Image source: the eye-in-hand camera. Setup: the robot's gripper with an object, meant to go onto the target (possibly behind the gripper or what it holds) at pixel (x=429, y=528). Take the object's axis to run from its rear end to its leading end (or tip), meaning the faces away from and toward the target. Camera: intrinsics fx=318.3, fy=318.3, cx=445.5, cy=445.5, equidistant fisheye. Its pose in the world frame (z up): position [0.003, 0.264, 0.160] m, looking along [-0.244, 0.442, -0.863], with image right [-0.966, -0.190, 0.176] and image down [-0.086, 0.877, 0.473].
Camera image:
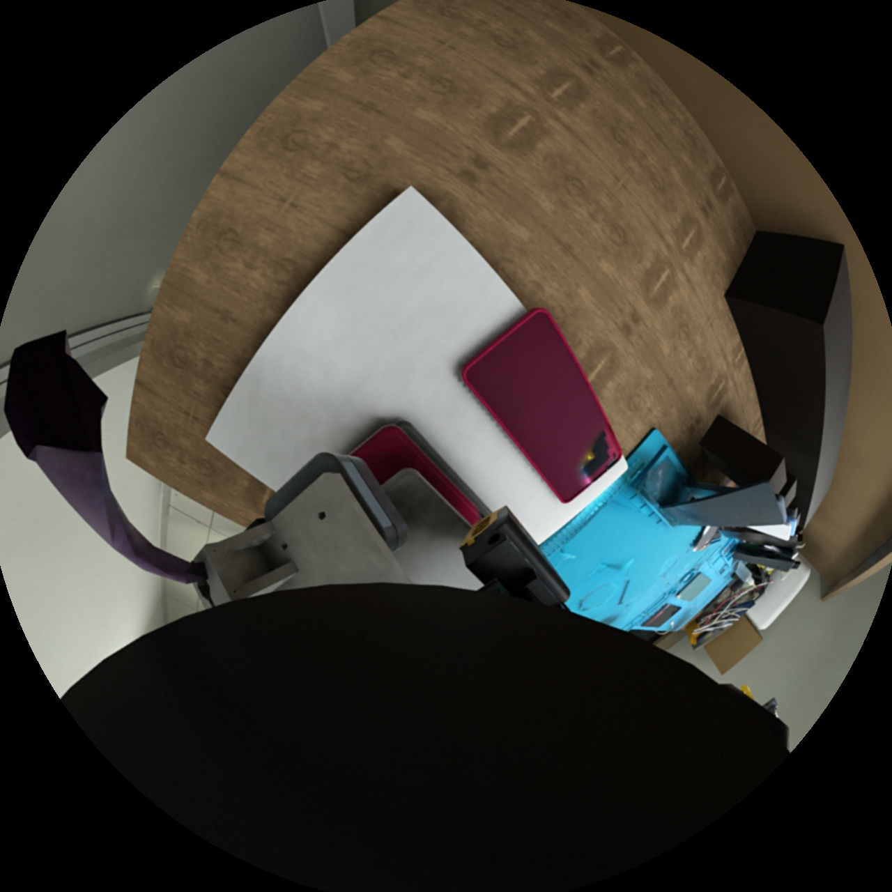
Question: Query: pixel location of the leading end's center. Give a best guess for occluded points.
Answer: x=436, y=559
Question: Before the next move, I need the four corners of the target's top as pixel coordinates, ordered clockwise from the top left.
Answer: x=315, y=490, x=394, y=425, x=517, y=552, x=452, y=590
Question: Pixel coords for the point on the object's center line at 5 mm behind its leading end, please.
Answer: x=437, y=564
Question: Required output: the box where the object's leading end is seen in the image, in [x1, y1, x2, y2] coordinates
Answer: [319, 461, 520, 615]
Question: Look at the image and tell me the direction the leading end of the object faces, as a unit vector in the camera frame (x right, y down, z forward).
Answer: [-0.26, -0.45, 0.85]
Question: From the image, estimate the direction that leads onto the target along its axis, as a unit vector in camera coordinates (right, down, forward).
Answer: [-0.18, -0.47, 0.86]
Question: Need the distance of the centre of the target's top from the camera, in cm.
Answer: 22.9 cm
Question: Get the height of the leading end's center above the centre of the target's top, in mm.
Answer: 26.0 mm
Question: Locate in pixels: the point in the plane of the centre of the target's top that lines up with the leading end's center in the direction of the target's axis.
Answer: x=430, y=532
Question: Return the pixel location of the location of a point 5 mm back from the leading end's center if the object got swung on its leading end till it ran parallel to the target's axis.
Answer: x=437, y=564
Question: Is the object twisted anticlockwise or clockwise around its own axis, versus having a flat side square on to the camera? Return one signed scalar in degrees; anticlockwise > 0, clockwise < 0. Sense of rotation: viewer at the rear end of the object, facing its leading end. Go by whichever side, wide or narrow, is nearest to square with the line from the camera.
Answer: 24
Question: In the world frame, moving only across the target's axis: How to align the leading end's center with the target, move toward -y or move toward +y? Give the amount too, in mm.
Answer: -y, 4.2 mm
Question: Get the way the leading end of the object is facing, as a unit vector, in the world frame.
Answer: [0.08, 0.03, -1.00]
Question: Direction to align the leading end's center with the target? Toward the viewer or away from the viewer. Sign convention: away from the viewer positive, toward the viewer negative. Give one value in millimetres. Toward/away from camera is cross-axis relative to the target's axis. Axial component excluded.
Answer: -4.5
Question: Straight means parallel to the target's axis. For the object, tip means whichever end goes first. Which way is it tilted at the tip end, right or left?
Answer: left
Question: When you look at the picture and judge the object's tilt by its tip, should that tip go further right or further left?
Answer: The tip should go further right.
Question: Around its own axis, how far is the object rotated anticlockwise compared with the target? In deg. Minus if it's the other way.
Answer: -1
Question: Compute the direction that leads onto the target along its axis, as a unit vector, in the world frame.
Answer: [0.00, 0.00, -1.00]
